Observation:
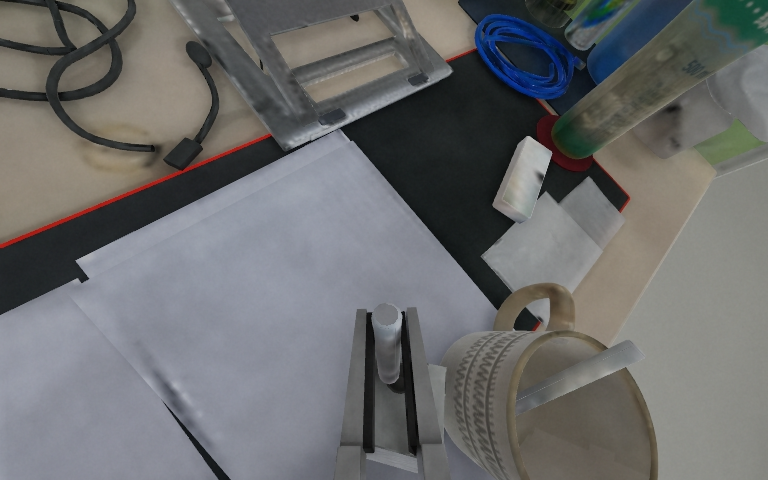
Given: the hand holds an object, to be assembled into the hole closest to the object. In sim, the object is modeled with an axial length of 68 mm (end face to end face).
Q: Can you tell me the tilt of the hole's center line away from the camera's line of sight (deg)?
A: 21
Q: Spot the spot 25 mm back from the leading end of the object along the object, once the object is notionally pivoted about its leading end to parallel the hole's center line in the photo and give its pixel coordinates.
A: [388, 352]
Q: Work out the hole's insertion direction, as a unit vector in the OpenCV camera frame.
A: [0.02, 0.76, 0.65]
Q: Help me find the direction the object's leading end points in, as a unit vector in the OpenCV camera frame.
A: [0.03, 0.70, 0.71]
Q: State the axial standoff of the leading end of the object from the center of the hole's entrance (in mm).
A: 2
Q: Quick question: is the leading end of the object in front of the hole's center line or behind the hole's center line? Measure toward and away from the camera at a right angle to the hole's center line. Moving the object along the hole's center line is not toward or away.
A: behind
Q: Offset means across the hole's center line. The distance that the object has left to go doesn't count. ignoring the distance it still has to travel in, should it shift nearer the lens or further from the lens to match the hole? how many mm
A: nearer the lens, 1 mm
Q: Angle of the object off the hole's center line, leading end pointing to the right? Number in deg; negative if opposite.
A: 0
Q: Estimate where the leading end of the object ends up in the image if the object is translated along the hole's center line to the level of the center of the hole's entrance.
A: [389, 374]
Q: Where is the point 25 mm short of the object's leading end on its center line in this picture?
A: [388, 356]
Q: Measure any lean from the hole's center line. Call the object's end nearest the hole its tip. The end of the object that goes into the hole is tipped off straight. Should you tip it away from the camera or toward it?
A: toward
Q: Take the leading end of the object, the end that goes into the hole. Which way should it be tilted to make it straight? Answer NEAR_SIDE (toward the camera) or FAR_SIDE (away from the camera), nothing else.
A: NEAR_SIDE
